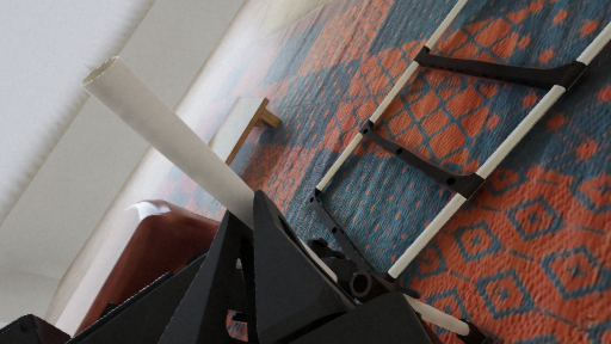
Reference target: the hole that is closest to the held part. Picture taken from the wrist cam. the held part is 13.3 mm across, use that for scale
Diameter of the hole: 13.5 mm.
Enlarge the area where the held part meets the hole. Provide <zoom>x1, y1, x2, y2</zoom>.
<zoom>280, 210, 400, 330</zoom>
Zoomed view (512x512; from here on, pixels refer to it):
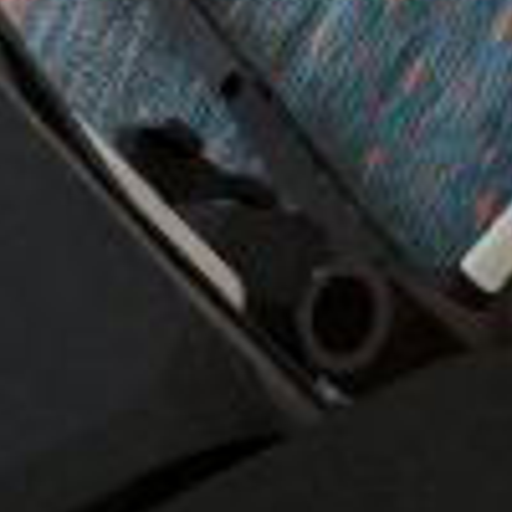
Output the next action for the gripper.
Tilt the held part's back end 10° down in the image and 17° farther from the camera, pivoting on its leading end. Move the held part 7.0 mm up in the image and 6.3 mm closer to the camera. Then guide it straight in.
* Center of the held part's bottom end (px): (204, 302)
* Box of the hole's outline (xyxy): [312, 274, 376, 354]
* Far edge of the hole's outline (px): (314, 302)
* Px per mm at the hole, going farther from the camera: 4.7
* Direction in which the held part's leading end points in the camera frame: [0.42, 0.60, 0.68]
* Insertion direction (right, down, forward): [0.70, 0.47, 0.53]
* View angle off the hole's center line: 39°
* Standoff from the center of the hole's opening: 26.1 mm
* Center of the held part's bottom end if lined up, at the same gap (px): (246, 271)
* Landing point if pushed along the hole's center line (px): (303, 342)
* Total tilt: 20°
